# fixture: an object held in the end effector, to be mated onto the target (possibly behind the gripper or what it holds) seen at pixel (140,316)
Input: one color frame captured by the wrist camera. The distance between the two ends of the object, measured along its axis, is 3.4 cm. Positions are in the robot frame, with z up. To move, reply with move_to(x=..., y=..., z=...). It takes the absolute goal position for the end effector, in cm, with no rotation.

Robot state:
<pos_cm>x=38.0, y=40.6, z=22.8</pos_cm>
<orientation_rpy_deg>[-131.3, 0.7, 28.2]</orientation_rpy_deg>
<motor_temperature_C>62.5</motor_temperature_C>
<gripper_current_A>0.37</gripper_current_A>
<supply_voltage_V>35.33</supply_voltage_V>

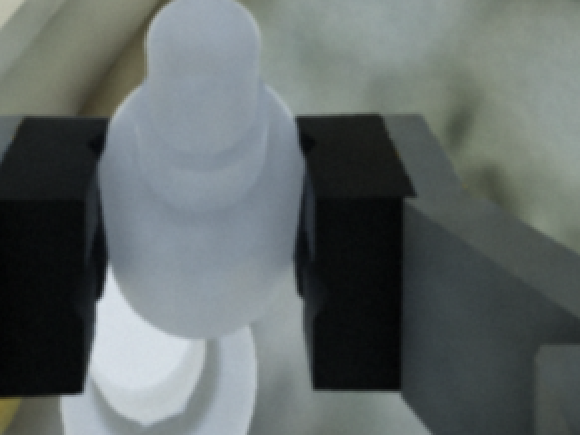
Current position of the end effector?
x=38.0, y=40.6, z=22.8
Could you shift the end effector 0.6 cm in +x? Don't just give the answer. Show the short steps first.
Now at x=38.0, y=40.6, z=22.8
Move by x=0.6, y=0.0, z=0.0
x: 38.0 + 0.6 = 38.6
y: 40.6 + 0.0 = 40.6
z: 22.8 + 0.0 = 22.8
Final answer: move_to(x=38.6, y=40.6, z=22.8)
